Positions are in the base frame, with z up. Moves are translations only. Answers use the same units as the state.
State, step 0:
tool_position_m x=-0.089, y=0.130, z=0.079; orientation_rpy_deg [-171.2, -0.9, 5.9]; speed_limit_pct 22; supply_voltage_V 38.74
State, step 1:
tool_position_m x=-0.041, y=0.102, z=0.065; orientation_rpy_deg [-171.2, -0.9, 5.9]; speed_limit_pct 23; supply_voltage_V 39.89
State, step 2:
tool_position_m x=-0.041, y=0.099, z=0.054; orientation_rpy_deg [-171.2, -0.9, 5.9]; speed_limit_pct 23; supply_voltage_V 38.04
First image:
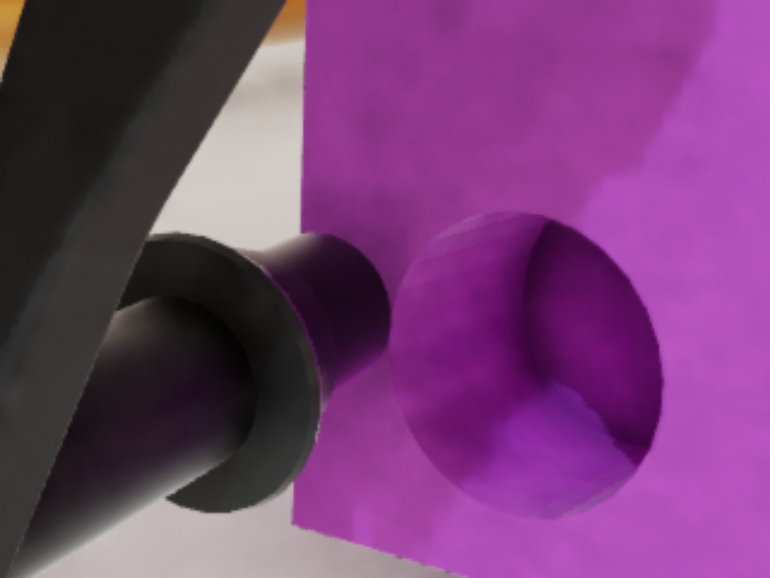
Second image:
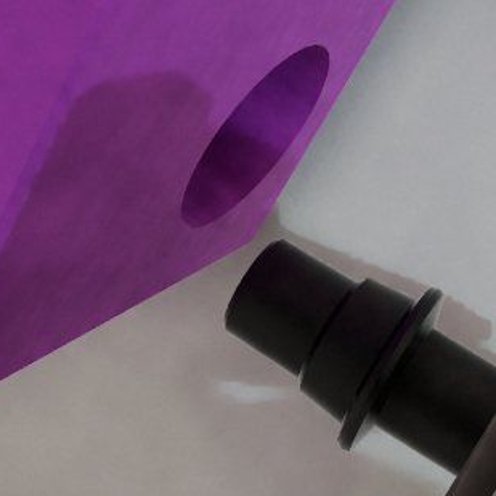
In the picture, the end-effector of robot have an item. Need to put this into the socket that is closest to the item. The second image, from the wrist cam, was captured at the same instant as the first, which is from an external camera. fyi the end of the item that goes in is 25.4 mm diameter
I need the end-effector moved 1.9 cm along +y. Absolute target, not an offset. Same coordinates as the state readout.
x=-0.041, y=0.118, z=0.054
